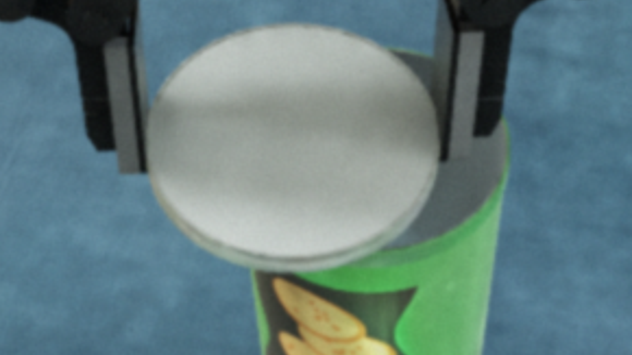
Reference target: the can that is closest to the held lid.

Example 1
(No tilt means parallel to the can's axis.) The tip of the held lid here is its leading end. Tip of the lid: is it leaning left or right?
Left.

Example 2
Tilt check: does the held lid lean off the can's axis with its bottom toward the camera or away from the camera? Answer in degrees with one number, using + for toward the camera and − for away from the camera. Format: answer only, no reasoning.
-4.6

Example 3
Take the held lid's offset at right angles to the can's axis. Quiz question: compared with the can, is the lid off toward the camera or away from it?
Toward it

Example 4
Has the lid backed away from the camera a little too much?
No

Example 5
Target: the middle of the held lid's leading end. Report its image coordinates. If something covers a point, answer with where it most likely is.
(291, 150)

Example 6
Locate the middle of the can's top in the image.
(369, 142)

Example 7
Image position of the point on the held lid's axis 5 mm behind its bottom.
(291, 137)

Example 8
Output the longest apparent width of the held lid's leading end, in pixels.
290 px

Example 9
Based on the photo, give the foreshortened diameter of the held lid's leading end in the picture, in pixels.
232 px

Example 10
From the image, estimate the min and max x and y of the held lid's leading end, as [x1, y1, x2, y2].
[147, 40, 437, 273]

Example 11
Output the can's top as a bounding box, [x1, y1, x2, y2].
[232, 45, 511, 252]

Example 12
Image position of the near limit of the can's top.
(377, 253)

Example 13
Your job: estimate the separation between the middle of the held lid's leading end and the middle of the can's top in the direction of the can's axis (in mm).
5.9 mm

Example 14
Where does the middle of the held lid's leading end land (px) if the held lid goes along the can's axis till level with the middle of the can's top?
(292, 166)

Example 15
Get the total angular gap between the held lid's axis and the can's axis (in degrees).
5.7°

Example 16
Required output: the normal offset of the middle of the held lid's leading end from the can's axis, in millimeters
20.1 mm
